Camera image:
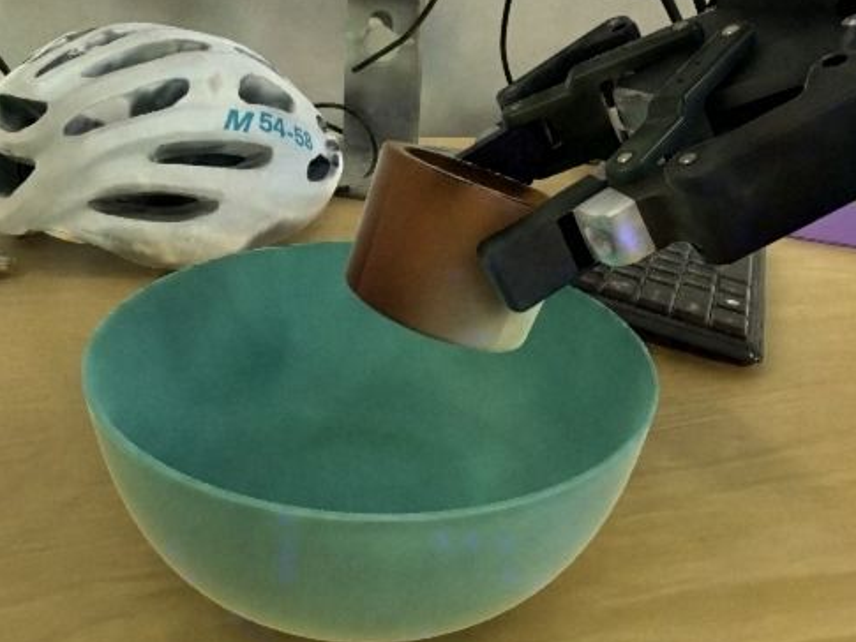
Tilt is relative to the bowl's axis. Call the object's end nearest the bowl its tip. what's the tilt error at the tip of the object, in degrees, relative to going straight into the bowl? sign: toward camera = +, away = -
+7°
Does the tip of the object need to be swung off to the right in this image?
Yes.
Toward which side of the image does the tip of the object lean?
Left
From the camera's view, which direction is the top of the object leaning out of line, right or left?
Right
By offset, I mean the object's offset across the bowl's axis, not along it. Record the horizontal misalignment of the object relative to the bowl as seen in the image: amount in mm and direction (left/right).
17 mm right
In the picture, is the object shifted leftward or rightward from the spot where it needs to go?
It's shifted rightward.
